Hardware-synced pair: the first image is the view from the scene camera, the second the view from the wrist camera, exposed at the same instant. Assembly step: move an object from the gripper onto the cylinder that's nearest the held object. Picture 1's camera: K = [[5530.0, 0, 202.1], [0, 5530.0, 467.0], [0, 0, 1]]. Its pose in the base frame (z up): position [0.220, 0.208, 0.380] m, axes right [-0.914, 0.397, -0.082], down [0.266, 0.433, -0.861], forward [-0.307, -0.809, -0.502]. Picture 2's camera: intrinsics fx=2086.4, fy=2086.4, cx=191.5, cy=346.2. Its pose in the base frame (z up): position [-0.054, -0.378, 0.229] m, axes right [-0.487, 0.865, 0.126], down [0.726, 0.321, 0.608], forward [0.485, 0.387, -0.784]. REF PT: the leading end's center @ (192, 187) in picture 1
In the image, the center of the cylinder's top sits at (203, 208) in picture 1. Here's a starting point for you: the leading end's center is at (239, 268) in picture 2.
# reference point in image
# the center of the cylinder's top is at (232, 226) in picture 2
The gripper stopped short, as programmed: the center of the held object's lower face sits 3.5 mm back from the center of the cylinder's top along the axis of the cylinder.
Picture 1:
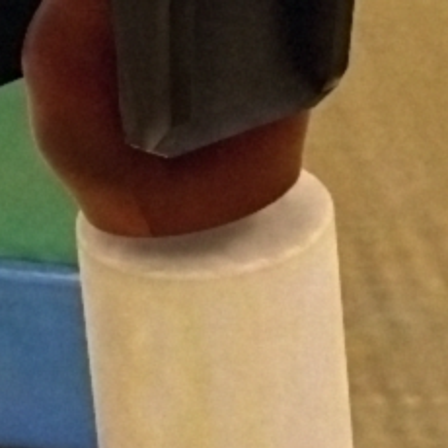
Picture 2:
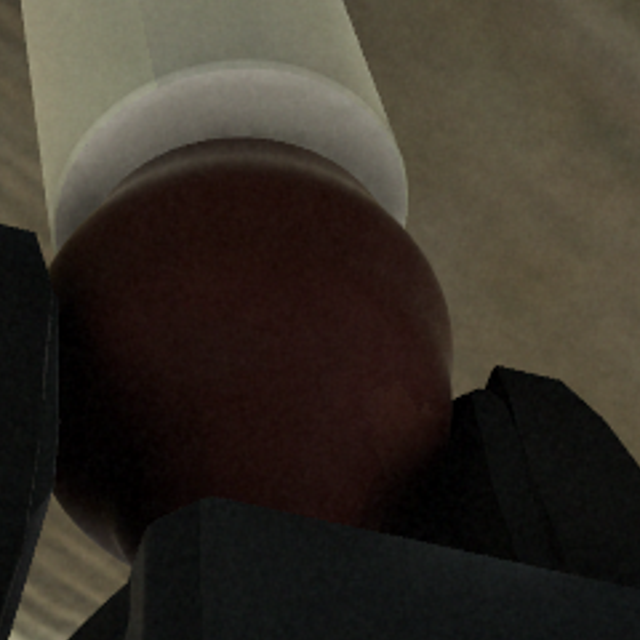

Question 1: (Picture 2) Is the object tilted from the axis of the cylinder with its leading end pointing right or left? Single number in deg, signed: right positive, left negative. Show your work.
Leading end at (239, 268)
20 mm back along its center line: (240, 433)
If it were straight, that would be at (278, 427)
The difference has a component of 38.8 px left
At about 13.72 px/mm, that's 38.8 / 13.72 = 2.8 mm
Its tail end leans asin(2.8 / 20) = 8° that way, so its leading end points right
So: 8

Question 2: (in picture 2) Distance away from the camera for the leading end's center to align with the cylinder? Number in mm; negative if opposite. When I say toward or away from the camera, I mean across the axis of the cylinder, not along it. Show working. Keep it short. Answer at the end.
Picture 2: leading end at (239, 268), cylinder at (232, 226)
Picture 1: leading end at (192, 187), cylinder at (203, 208)
Let g be the gap along the axis, d the offset away from picture 2's camera, and s the offset to the right in picture 2
s ≈ -0.3 mm
In picture 2 it looks 3.4 mm out along the axis: 0.58 g + 0.82 d = 3.4
In picture 1 it looks 2.5 mm out along the axis: 0.89 g - 0.41 d - 0.21 s = 2.5
Solving: g = 3.5 mm, d = 1.7 mm
So: -1.7

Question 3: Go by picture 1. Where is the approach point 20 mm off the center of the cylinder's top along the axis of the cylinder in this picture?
(189, 50)

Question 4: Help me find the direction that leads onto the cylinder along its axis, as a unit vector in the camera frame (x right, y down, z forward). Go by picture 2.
[-0.13, -0.61, 0.78]

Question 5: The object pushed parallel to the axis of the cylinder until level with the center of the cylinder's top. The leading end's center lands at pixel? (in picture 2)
(233, 243)

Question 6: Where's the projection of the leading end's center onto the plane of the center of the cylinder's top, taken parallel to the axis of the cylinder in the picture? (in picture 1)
(194, 215)

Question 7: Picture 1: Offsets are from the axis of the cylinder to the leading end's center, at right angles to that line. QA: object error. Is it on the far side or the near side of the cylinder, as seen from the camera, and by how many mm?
Near side, 1.4 mm

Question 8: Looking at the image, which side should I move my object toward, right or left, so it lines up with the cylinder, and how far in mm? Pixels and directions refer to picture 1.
Right, 1.1 mm

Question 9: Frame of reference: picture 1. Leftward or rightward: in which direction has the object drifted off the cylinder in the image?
Leftward
